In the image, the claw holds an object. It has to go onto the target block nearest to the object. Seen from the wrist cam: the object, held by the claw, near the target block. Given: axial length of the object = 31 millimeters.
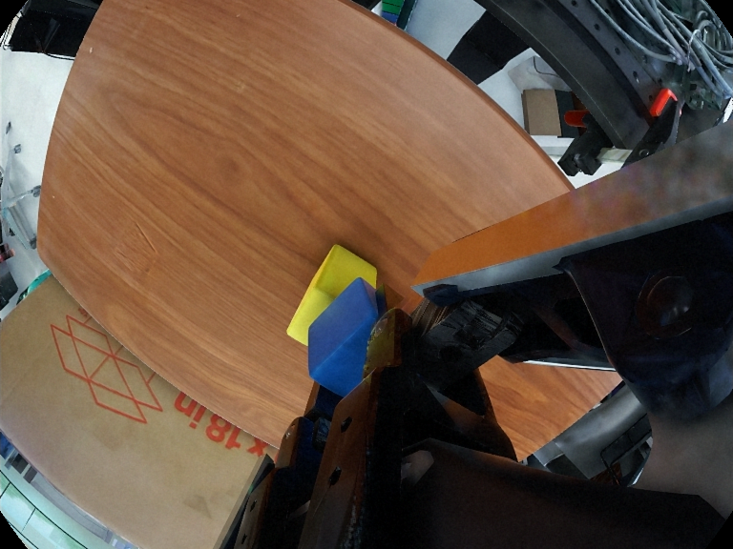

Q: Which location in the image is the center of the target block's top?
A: (327, 329)
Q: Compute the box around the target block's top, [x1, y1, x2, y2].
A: [284, 286, 375, 365]
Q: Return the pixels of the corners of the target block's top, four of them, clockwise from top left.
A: (313, 286), (375, 322), (340, 365), (284, 335)
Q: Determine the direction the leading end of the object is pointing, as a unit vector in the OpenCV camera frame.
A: [-0.17, -0.36, 0.92]
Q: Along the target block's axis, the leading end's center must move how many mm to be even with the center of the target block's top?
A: 4.4 mm
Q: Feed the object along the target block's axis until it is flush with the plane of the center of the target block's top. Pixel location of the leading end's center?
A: (360, 317)
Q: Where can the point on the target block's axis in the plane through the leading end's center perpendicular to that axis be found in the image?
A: (326, 334)
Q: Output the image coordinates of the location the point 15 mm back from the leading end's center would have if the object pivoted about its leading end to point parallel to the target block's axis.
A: (356, 345)
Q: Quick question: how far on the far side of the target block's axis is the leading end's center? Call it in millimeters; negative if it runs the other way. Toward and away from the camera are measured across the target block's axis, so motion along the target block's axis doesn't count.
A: -9.4
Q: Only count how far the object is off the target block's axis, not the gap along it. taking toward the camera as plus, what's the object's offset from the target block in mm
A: +9.4 mm
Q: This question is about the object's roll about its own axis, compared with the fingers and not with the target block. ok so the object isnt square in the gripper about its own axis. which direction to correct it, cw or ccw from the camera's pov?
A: ccw
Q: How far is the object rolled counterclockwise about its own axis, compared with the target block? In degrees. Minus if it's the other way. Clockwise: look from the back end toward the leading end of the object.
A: -13
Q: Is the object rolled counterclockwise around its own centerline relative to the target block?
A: No
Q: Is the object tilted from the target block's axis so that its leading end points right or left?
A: Left
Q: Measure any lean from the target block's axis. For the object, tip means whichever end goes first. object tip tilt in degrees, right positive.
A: -12
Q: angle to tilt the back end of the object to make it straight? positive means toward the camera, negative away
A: -5°
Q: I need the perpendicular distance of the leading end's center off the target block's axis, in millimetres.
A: 15.5 mm
